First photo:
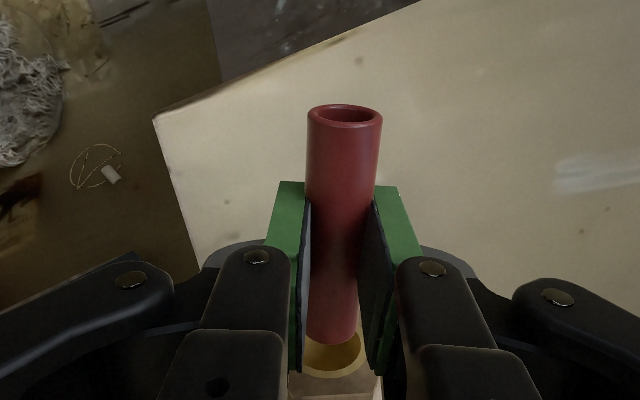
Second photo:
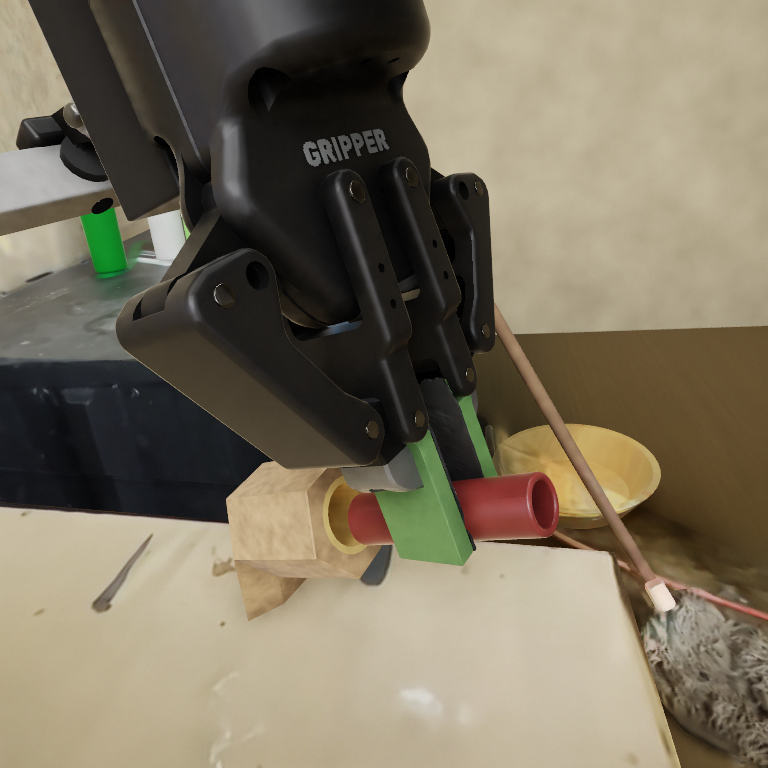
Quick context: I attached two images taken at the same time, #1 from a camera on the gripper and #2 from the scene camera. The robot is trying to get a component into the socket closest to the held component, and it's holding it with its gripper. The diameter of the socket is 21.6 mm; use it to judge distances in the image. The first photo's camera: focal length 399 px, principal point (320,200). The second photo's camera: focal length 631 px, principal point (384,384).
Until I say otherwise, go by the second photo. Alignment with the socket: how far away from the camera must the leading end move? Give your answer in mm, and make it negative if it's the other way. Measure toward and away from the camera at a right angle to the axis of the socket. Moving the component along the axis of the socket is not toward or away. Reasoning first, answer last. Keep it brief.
The second photo: leading end at (364,518), socket at (351,513)
The first photo: leading end at (328,323), socket at (326,341)
Let g be the gap along the axis, d the offset away from the second photo's camera, and s the offset downward in the second photo
s ≈ 1.8 mm
In the second photo it looks 4.5 mm out along the axis: 0.72 g + 0.69 d = 4.5
In the first photo it looks 0.4 mm across the axis (right is positive): -0.88 d + 0.47 s = 0.4
Solving: g = 5.8 mm, d = 0.5 mm
Answer: -0.5
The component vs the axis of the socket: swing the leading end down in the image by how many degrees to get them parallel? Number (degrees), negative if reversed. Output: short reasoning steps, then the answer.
Leading end at (364,518)
50 mm back along its center line: (493,508)
If it were straight, that would be at (494,510)
The difference has a component of 2.0 px up in the image
At about 3.61 px/mm, that's 2.0 / 3.61 = 0.6 mm
Its back end leans asin(0.6 / 50) = 1° that way, so its leading end points down in the image
Answer: -1
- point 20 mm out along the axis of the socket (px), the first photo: (330,291)
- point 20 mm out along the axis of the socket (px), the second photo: (396,510)
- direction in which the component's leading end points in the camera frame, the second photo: [-0.75, 0.19, 0.63]
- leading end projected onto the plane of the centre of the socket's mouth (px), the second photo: (352,519)
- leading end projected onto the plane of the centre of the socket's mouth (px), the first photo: (327,337)
